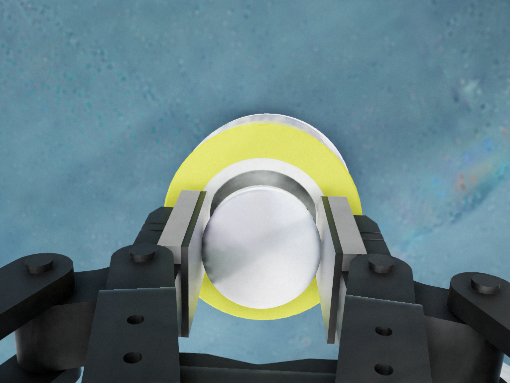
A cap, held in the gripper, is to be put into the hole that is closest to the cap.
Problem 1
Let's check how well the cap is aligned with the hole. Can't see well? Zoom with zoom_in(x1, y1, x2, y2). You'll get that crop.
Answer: zoom_in(120, 130, 320, 330)
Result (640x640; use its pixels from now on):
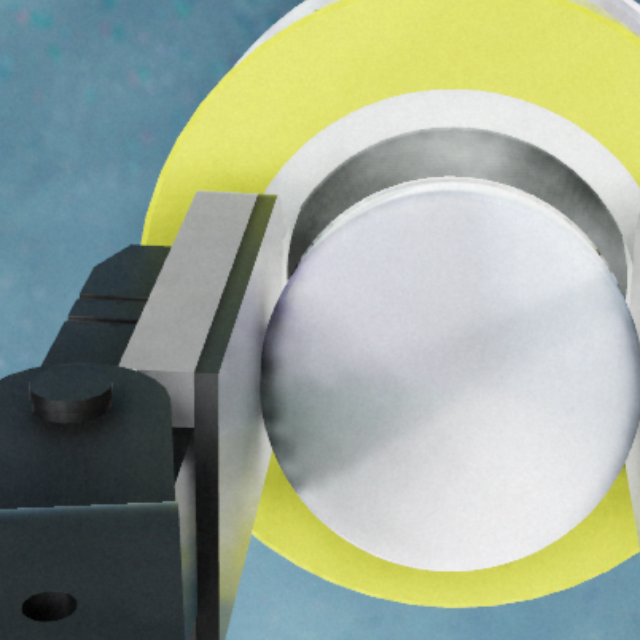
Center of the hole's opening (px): (454, 303)
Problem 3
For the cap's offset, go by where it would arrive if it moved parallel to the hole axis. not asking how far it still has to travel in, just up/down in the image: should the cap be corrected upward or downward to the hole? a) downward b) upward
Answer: b
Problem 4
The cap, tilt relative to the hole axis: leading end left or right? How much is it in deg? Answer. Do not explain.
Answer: 0°
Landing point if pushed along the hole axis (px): (454, 339)
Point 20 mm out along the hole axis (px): (448, 356)
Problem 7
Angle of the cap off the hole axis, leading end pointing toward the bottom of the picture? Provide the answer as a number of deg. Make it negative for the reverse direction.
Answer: 4
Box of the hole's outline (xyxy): [273, 127, 636, 475]
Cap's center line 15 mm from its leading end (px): (451, 375)
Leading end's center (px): (453, 344)
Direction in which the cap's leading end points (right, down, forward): [0.02, -0.08, 1.00]
